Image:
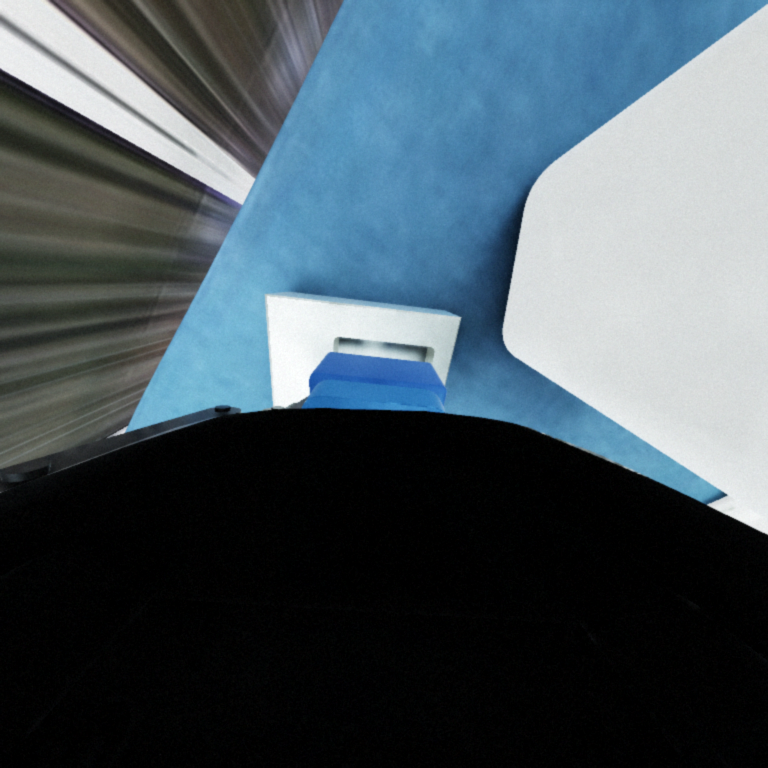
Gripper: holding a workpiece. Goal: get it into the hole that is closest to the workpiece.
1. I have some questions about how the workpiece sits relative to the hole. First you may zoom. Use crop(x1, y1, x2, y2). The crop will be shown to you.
crop(260, 320, 470, 530)
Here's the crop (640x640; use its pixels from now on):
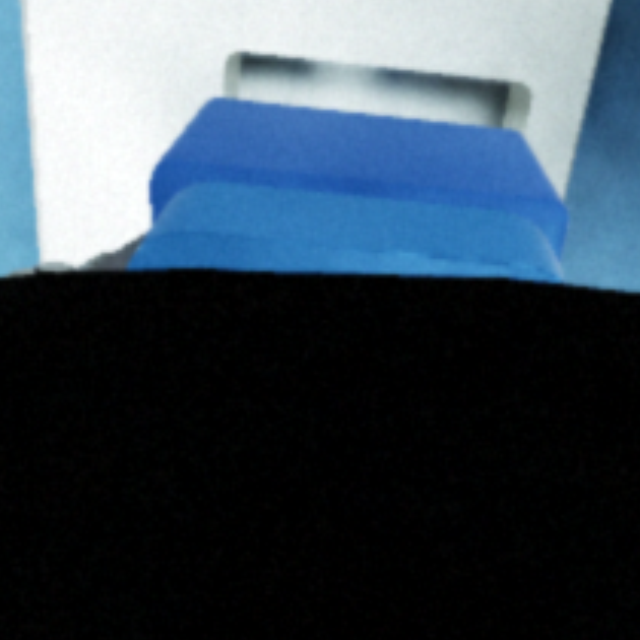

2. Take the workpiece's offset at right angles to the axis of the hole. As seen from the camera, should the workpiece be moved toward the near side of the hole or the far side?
near

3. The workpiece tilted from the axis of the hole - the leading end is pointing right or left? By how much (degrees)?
1° right

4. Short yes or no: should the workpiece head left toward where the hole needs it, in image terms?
No
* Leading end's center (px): (350, 257)
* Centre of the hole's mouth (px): (365, 208)
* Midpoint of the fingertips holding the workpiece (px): (347, 300)
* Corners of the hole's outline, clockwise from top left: (224, 49), (535, 83), (482, 341), (215, 318)
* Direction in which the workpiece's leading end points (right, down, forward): [0.00, -0.39, 0.92]
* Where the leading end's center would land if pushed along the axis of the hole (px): (352, 227)
